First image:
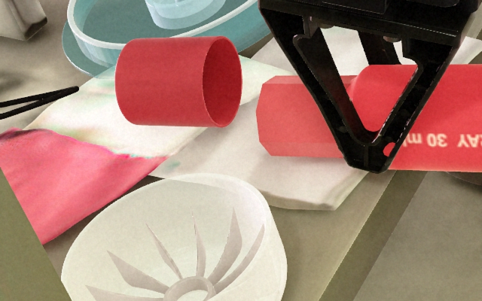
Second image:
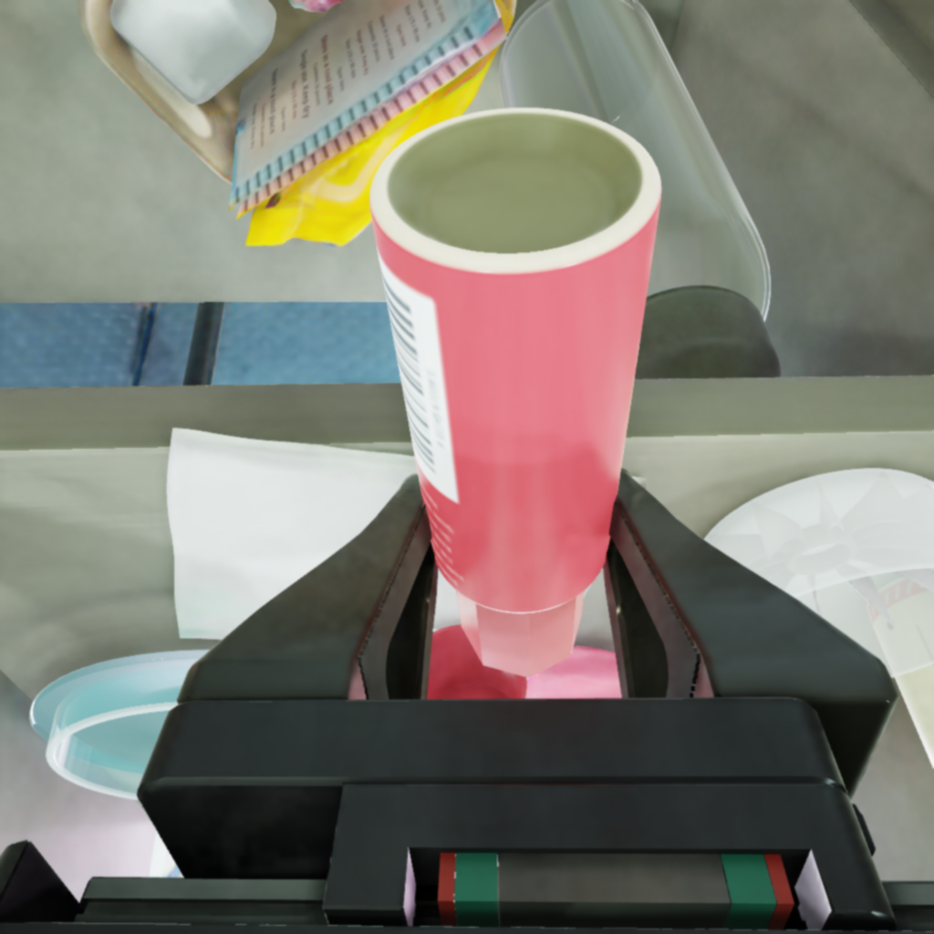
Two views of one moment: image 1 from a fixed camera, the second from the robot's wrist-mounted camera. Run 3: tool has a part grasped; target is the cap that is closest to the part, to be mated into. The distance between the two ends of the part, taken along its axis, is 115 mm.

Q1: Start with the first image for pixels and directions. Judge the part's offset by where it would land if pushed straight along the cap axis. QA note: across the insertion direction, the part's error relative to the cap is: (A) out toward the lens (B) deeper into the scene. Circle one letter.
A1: A
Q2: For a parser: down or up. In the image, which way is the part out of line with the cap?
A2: down
